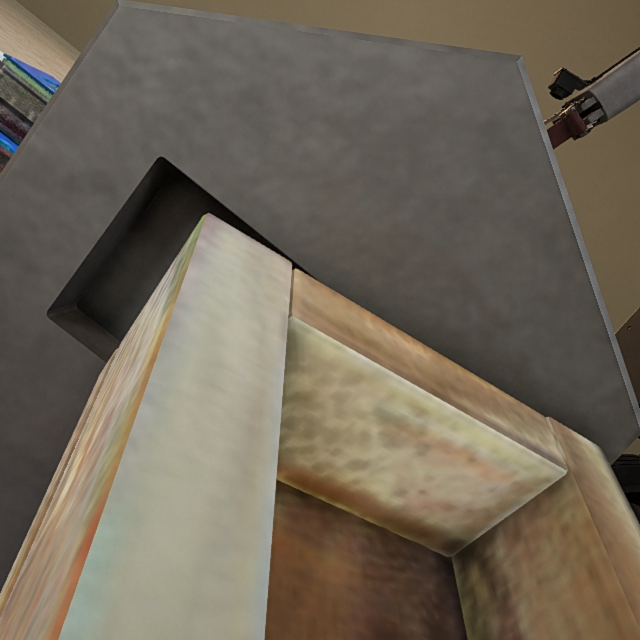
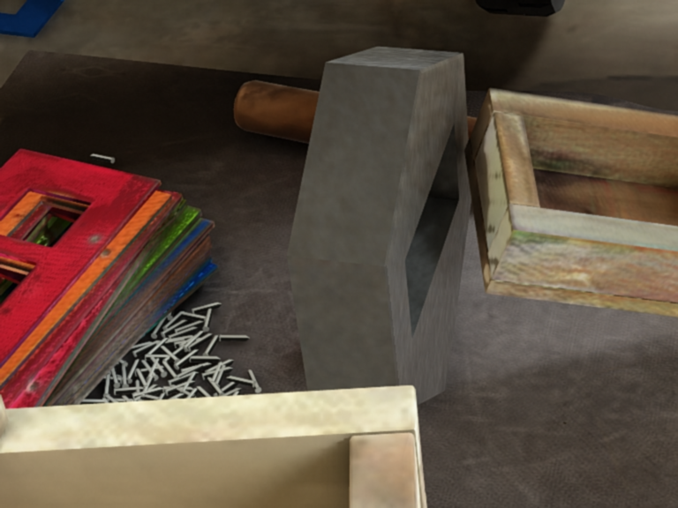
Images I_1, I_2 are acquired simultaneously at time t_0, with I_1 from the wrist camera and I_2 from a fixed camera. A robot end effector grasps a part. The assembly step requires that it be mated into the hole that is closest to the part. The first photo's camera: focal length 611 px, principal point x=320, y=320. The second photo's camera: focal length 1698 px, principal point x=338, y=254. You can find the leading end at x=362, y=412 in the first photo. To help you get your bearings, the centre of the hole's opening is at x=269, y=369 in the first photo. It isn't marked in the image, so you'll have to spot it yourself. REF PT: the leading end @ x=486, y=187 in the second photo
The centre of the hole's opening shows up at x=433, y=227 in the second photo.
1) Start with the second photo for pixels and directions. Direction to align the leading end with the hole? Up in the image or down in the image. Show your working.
Leading end at x=486, y=187, hole at x=433, y=227
Gap along the axis ≈ 18.6 mm
Pushed straight in, it lands at x=441, y=183
Its miss has a component of 44.8 px up in the image
Scale that way ≈ 2.47 px/mm
Offset = 44.8 / 2.47 = 18.1 mm
Answer: down

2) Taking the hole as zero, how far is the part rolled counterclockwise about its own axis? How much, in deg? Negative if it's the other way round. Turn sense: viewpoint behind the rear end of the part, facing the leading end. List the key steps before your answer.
Across its leading end, its midline runs from x=473, y=219 to x=500, y=155
Matched to the hole, that would run from x=473, y=221 to x=499, y=153
So it's rolled about 3° counterclockwise
Answer: 3

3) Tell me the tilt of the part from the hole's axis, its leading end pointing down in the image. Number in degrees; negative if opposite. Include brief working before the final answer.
Leading end at x=486, y=187
50 mm back along its center line: x=603, y=203
If it were straight, that would be at x=610, y=199
The difference has a component of 4.0 px down in the image
At about 2.48 px/mm, that's 4.0 / 2.48 = 1.6 mm
Its rear end leans asin(1.6 / 50) = 2° that way, so its leading end points up in the image
Answer: -2

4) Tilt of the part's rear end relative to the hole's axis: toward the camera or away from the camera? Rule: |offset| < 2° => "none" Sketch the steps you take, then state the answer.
If it were straight, the part would be seen about 80° from end-on
It's seen about 106° from end-on
Its rear end leans 106 - 80 = 26° away from the camera, so its leading end points toward the camera
Answer: away

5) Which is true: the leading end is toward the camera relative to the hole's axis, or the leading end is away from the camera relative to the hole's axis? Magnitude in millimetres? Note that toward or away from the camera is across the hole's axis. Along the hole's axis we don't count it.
away, 6.5 mm

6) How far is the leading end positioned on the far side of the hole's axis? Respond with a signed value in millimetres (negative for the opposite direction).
6.5

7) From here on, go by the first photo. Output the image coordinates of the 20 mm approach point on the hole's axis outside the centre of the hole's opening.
x=253, y=396

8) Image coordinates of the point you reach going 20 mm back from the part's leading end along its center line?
x=370, y=505

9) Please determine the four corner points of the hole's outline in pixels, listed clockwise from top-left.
x=159, y=153, x=498, y=424, x=370, y=566, x=44, y=315

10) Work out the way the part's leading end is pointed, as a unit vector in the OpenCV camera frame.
[0.00, -0.58, 0.82]

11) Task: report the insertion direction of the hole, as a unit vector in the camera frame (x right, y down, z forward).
[0.06, -0.15, 0.99]

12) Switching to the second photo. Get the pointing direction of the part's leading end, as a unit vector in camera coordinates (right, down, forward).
[-0.97, -0.12, -0.20]

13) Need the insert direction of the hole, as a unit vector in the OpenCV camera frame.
[-0.96, -0.10, 0.26]

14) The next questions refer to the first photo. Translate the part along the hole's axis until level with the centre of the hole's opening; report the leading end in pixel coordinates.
x=361, y=384

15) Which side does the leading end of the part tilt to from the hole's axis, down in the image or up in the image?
up

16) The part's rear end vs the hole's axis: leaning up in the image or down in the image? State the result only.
down

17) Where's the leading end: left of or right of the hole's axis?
right

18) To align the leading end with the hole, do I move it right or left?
left
